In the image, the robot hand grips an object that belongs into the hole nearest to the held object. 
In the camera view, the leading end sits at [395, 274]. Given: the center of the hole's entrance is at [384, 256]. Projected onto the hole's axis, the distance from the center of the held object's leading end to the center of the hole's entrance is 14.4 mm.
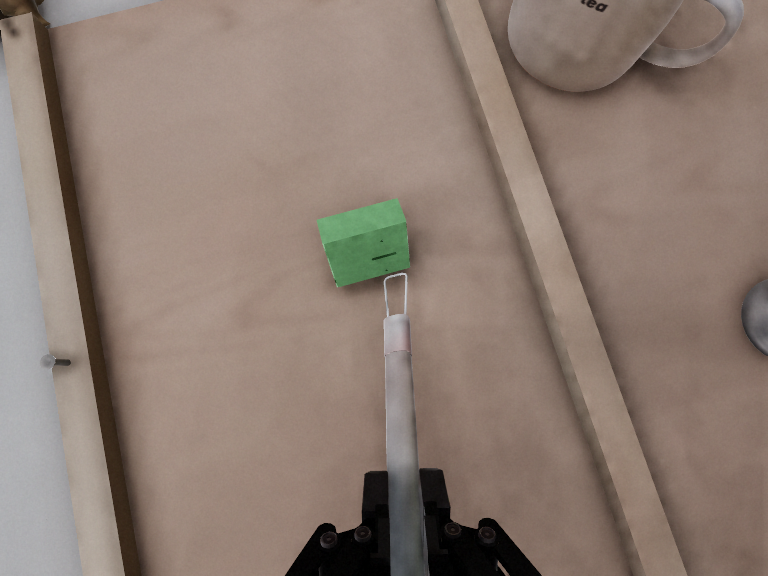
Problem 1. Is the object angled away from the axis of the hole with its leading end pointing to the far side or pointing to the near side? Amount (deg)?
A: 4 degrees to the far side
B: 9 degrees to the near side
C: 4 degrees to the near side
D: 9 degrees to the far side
D
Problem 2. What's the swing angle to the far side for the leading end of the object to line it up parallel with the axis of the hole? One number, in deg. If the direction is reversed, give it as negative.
-9
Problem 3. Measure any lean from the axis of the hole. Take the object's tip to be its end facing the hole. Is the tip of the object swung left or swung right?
It's swung right.
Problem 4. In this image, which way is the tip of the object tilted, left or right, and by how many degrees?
Right, 12 degrees
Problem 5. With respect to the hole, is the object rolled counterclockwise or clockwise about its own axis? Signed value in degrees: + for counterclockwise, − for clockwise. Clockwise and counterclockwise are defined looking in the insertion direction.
14
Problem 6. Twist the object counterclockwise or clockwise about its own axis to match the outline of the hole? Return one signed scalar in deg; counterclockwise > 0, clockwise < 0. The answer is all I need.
-14
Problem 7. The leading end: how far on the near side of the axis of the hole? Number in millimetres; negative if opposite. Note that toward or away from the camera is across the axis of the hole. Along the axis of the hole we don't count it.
1.8
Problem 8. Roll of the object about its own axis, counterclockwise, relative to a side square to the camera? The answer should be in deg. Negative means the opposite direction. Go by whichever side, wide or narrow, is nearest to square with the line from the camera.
18
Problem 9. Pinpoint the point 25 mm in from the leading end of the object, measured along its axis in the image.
[397, 314]
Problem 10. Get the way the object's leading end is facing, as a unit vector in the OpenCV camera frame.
[-0.02, -0.77, 0.64]
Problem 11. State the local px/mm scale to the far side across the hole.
1.1
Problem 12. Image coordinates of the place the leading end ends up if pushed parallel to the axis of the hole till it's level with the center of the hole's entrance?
[387, 252]
